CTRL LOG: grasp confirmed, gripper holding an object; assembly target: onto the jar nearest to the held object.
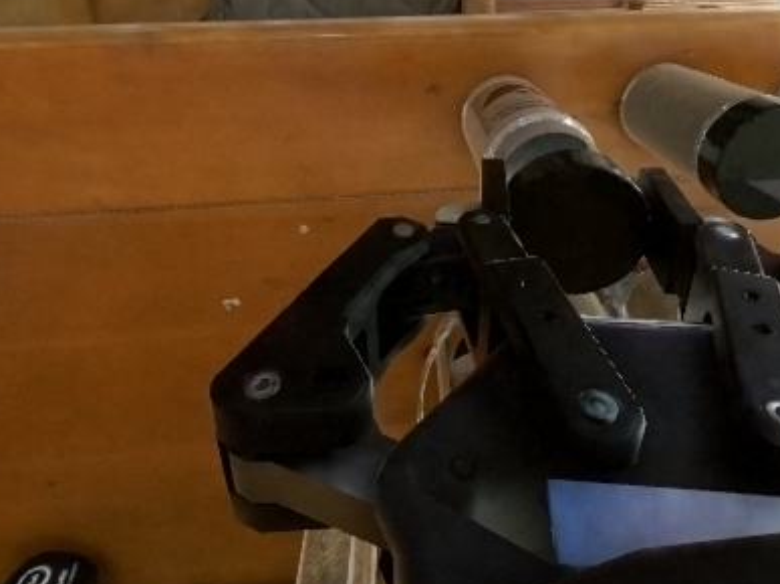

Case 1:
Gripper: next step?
Swing the object's rear end 8° right and 4° up in the image, pivoting on its leading end. Move the object 2 mm up in the image. Then guide it straight on.
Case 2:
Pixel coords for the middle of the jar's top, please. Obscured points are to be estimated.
(551, 184)
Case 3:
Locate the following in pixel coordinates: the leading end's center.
(568, 213)
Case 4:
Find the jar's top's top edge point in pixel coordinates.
(555, 128)
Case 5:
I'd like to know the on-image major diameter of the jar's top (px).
118 px
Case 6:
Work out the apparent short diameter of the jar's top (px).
103 px
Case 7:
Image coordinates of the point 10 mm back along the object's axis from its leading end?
(573, 230)
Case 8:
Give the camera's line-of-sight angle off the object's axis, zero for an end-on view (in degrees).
31°
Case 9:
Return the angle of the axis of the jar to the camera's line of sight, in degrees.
28°
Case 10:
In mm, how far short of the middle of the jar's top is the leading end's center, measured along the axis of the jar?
19 mm
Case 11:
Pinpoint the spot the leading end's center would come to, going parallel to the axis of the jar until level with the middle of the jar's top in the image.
(552, 190)
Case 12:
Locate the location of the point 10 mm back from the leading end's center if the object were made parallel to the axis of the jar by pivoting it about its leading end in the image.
(579, 228)
